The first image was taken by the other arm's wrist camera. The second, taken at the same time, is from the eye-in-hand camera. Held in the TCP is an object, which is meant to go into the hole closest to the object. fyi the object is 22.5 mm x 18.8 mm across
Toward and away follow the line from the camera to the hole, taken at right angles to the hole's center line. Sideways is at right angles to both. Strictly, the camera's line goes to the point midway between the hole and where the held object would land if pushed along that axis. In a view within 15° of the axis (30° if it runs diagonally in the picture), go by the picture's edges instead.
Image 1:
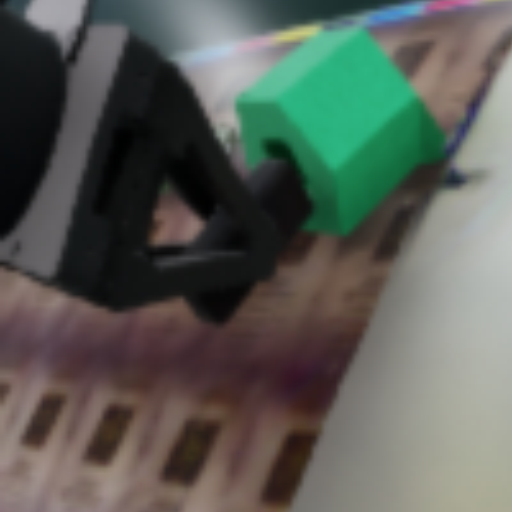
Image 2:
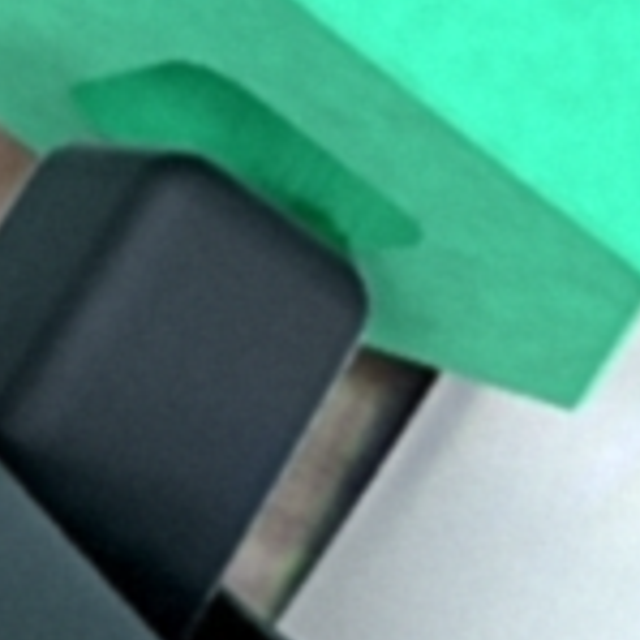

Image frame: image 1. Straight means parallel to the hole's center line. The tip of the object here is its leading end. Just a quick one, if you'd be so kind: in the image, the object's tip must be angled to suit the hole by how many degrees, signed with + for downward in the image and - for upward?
+5°

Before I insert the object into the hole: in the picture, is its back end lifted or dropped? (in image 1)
Dropped

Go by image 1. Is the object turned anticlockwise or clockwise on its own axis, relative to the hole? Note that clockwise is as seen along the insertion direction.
Clockwise

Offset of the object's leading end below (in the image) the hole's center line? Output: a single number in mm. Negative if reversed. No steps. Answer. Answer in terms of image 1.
4

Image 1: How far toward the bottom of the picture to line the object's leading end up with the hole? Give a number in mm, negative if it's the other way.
-4
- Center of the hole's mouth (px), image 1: (287, 168)
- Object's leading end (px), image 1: (292, 180)
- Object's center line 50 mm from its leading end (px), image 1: (206, 285)
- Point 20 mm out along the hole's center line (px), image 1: (249, 204)
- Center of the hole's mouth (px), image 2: (238, 164)
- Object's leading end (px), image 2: (223, 200)
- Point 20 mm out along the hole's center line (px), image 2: (75, 429)
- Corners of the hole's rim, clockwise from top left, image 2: (50, 90), (201, 52), (448, 243), (269, 256)
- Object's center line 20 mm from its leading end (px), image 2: (64, 461)
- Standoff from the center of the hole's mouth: 1 mm
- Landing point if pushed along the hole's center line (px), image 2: (232, 184)
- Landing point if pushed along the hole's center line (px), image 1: (294, 178)

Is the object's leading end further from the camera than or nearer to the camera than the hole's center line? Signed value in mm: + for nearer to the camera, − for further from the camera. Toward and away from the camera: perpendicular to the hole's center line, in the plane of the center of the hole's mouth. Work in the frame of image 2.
-4

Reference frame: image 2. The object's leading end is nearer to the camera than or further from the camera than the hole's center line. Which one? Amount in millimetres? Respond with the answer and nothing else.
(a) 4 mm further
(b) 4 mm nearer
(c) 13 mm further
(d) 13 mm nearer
a

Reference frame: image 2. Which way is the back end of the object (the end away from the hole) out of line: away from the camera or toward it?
Away from the camera
